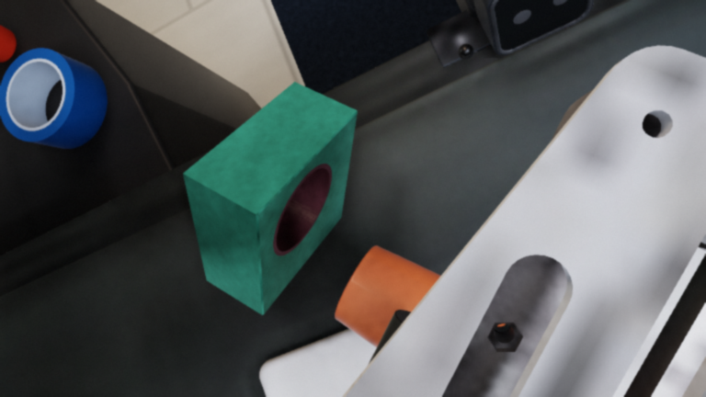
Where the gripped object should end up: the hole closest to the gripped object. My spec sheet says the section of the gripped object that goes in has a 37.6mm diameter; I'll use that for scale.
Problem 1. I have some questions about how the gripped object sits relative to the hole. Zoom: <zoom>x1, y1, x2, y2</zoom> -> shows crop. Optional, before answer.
<zoom>170, 90, 460, 380</zoom>
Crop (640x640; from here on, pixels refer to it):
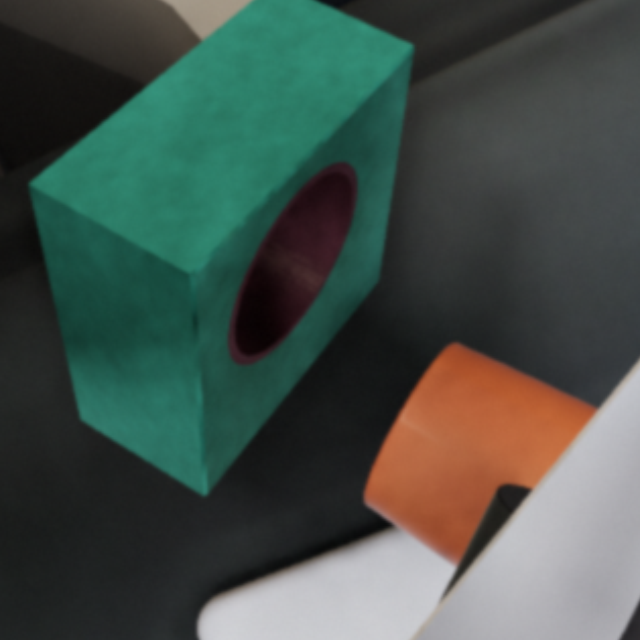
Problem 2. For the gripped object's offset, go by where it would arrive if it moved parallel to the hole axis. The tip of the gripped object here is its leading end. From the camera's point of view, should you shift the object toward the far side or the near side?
The near side
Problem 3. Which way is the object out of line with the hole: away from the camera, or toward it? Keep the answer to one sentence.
It is out of line away from the camera.
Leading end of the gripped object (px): (411,421)
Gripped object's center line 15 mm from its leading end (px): (481,462)
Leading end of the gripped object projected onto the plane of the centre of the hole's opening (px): (267,340)
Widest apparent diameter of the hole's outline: 207 px
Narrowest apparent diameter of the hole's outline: 68 px
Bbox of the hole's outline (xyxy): [234, 171, 352, 355]
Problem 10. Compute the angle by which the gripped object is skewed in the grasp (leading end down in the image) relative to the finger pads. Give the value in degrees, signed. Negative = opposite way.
-1
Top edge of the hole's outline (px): (347,175)
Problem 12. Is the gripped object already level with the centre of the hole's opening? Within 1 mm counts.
No
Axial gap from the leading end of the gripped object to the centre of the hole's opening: 32.5 mm
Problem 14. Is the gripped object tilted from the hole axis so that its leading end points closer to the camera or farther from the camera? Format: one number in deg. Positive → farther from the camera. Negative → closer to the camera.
-1
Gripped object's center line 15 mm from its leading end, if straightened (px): (481,461)
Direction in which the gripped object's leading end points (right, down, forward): [-0.86, -0.45, 0.24]
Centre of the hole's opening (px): (296,264)
